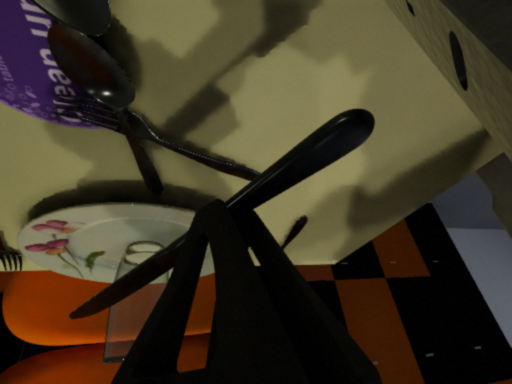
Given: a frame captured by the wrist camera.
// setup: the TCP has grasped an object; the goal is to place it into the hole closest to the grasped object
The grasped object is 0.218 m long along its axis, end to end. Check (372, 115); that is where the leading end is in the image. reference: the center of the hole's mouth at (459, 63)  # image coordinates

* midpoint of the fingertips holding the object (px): (226, 209)
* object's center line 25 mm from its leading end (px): (311, 157)
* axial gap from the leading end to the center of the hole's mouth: 2.40 cm
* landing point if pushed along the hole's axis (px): (453, 67)
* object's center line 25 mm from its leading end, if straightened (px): (309, 152)
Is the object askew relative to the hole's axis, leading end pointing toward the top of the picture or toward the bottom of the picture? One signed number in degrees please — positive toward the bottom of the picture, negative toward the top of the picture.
-5
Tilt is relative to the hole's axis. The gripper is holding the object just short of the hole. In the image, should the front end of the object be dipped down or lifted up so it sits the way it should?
down
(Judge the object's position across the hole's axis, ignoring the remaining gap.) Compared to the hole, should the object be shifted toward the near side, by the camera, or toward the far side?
Toward the near side, 6.7 mm.
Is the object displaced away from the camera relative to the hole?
Yes
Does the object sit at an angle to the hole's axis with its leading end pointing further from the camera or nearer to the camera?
further
